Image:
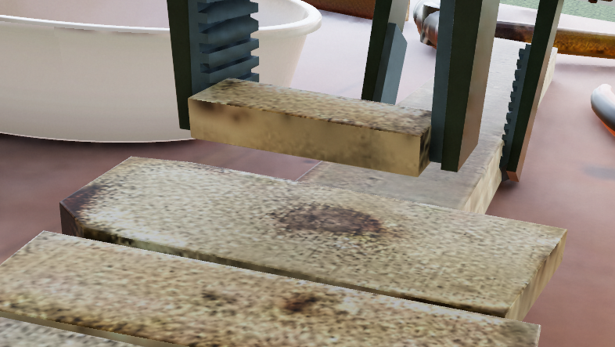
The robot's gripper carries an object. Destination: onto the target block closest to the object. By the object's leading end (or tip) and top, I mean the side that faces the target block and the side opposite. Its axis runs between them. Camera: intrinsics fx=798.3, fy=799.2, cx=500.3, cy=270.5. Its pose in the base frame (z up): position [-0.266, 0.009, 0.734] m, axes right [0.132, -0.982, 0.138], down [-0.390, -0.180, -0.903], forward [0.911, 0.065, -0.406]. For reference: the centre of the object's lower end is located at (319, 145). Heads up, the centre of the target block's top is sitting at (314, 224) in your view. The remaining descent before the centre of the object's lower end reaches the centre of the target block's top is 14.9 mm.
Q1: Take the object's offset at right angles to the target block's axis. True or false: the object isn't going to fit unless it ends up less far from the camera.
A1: True

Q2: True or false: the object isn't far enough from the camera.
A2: False

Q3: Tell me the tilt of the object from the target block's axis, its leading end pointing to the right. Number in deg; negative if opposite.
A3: 3

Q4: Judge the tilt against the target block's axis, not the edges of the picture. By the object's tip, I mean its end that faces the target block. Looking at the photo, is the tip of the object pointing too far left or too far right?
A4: It's pointing too far right.

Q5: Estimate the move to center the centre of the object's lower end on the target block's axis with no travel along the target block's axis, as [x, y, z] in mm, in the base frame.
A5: [-8.1, -2.4, 0.0]

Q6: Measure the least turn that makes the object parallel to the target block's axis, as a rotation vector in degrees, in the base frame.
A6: [1, 5, 0]

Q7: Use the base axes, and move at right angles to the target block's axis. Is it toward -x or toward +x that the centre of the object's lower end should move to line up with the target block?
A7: -x

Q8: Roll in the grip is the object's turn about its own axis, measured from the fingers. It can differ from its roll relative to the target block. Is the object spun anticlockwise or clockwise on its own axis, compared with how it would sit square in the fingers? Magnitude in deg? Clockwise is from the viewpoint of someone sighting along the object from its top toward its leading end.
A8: 1 degree clockwise

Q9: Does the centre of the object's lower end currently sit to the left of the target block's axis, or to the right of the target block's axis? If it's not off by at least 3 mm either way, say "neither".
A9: neither

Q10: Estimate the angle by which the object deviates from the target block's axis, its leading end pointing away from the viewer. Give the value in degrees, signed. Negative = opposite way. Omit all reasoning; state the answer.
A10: 5

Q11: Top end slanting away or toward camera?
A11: toward
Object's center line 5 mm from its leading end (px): (319, 122)
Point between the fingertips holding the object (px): (335, 132)
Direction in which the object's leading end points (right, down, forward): [-0.10, 0.87, 0.49]
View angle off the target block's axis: 68 degrees
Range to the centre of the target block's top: 17.4 cm
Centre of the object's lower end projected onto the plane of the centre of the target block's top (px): (316, 210)
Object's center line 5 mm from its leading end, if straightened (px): (320, 122)
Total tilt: 5 degrees
